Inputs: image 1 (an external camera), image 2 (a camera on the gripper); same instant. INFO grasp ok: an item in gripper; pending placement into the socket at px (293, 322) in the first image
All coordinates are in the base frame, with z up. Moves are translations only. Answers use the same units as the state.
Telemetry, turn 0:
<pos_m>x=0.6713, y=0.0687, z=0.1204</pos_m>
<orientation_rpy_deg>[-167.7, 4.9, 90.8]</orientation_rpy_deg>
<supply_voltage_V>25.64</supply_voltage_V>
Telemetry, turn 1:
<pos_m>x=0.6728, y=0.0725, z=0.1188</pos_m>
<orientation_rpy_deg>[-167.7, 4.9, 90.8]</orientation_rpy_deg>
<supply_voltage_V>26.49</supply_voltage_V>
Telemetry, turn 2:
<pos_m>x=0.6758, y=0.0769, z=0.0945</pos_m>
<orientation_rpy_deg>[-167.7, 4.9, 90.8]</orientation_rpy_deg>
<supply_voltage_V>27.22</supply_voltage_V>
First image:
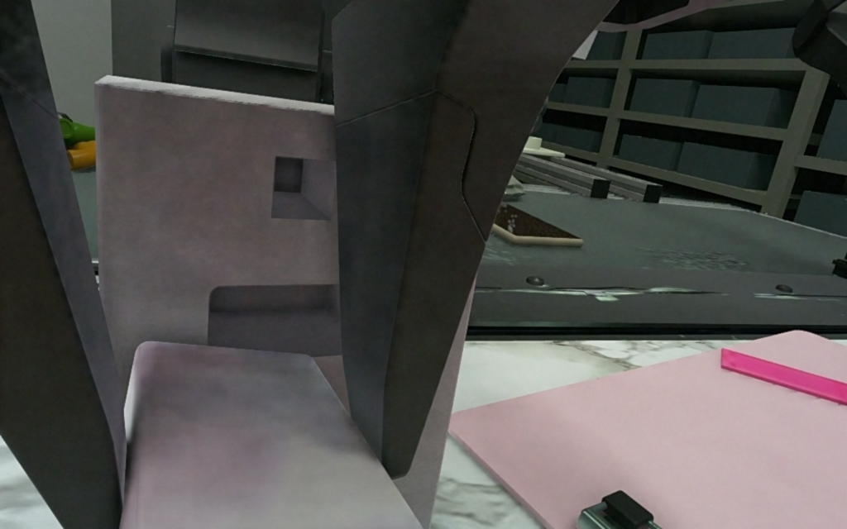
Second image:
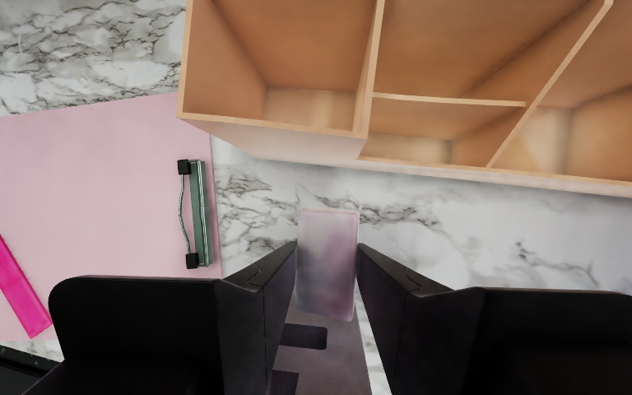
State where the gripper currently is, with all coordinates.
x=0.6758, y=0.0769, z=0.0945
